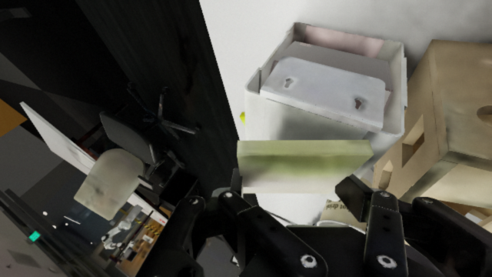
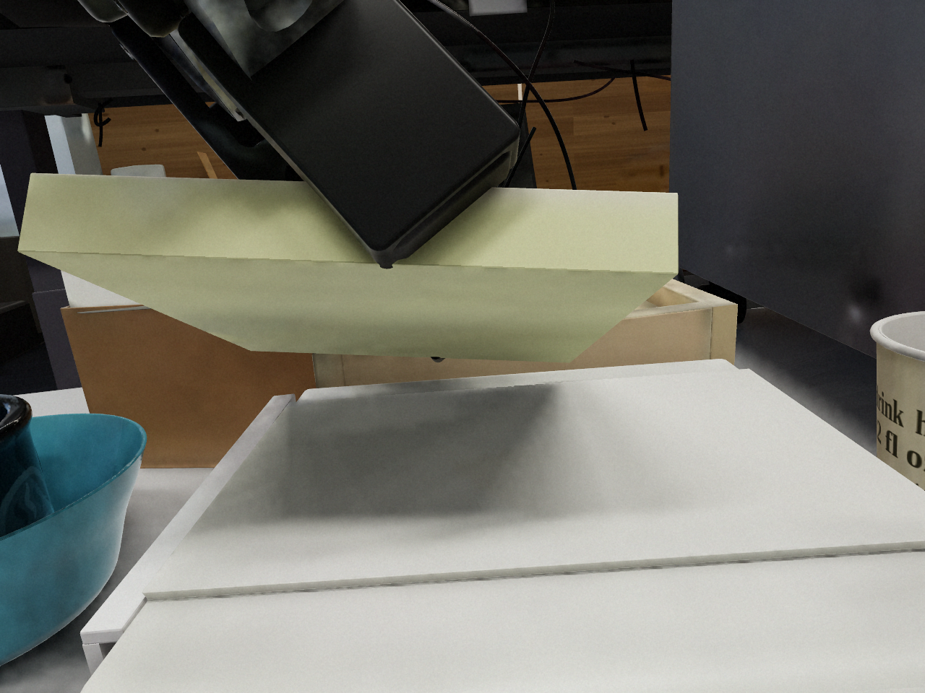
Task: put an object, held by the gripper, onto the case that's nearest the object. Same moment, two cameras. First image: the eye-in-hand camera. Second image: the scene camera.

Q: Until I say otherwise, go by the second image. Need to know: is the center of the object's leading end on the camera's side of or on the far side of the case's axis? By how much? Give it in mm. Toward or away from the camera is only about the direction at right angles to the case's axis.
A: 3.6 mm to the camera's side

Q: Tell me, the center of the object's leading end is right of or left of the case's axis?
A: Left

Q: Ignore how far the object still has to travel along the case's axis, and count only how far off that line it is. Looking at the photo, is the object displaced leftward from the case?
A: Yes

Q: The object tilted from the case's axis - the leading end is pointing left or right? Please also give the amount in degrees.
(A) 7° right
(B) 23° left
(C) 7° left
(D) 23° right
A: C

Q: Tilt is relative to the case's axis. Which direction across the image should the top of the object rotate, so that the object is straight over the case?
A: Left

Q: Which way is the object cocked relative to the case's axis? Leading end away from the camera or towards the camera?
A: Towards
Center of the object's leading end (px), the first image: (291, 166)
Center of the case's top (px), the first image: (301, 157)
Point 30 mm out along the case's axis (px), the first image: (290, 185)
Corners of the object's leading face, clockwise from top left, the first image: (236, 140), (368, 139), (327, 182), (242, 182)
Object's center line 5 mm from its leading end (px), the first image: (292, 172)
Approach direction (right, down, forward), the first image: [0.43, -0.72, 0.55]
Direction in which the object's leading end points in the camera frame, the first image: [0.01, -0.85, 0.52]
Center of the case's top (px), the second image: (516, 442)
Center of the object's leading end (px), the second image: (387, 326)
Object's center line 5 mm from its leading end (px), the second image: (389, 298)
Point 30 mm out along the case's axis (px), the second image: (508, 290)
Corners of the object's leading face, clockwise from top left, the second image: (14, 250), (678, 274), (569, 363), (250, 351)
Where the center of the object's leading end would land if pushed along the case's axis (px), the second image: (402, 460)
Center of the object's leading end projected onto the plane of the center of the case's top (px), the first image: (301, 141)

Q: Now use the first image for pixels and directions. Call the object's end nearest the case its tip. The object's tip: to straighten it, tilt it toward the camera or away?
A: Away, by 7°.

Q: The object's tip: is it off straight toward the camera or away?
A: Toward, by 7°.
